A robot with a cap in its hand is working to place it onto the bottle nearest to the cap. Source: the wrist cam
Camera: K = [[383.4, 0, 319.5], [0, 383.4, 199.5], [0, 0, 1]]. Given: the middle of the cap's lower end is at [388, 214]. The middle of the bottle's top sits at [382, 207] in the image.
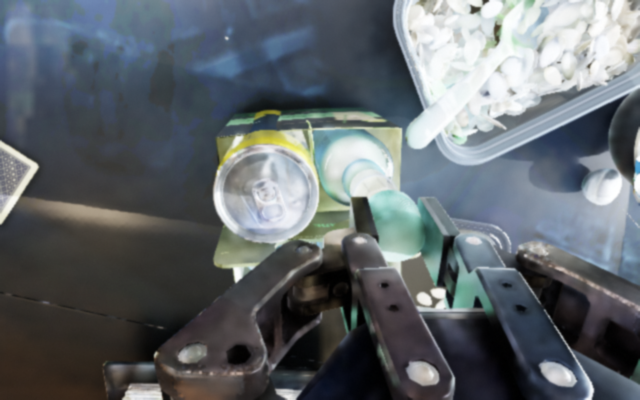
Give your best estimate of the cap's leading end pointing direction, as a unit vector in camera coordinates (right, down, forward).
[0.00, -0.42, 0.91]
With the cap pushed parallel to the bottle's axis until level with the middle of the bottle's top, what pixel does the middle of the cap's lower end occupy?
[382, 206]
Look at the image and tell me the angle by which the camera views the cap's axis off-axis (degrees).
28°
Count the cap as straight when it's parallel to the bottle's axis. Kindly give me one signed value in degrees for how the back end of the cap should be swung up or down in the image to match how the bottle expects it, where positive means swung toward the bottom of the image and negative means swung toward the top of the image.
-5°
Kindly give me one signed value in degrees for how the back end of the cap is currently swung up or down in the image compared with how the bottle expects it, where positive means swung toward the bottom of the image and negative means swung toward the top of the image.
+5°
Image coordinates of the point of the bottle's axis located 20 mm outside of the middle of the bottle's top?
[394, 223]
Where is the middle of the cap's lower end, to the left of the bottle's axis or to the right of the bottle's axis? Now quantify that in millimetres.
Left, 0.1 mm
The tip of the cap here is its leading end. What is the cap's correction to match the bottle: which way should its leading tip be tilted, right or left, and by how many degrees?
Left, 6 degrees
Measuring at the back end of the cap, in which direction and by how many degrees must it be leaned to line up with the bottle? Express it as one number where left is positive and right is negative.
-6°
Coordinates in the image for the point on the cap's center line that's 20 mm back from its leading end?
[396, 236]
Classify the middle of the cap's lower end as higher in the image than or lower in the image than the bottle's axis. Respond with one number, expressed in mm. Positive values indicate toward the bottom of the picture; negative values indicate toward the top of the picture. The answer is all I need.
-0.3
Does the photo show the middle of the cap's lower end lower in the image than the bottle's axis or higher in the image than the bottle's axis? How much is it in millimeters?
Higher, 0.3 mm
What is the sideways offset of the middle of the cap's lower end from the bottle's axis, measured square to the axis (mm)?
0.3 mm
